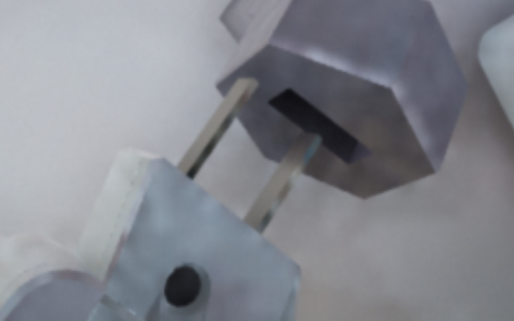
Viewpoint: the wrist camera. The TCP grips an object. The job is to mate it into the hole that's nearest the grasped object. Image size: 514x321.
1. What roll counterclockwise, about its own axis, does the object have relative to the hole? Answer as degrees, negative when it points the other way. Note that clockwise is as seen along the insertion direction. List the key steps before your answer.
Across its leading end, its midline runs from (245, 77) to (315, 137)
Matched to the hole, that would run from (242, 77) to (318, 137)
So it's rolled about 10° clockwise
Answer: -10
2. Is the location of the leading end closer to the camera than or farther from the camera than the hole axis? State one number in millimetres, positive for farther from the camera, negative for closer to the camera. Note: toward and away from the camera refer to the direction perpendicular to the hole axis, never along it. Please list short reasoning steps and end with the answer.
Leading end at (280, 108), hole at (319, 127)
Gap along the axis ≈ 1.5 mm
Pushed straight in, it lands at (285, 100)
Its miss has a component of 7.9 px closer to the camera
Scale that way ≈ 3.75 px/mm
Offset = 7.9 / 3.75 = 2.1 mm
Answer: -2.1
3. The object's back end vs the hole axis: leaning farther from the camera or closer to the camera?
farther
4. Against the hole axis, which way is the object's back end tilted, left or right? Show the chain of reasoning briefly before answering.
Leading end at (280, 108)
30 mm back along its center line: (155, 294)
If it were straight, that would be at (179, 298)
The difference has a component of 26.0 px left
At about 8.15 px/mm, that's 26.0 / 8.15 = 3.2 mm
Its back end leans asin(3.2 / 30) = 6° that way, so its leading end points right
Answer: left
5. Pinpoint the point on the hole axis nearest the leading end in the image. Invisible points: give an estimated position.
(316, 135)
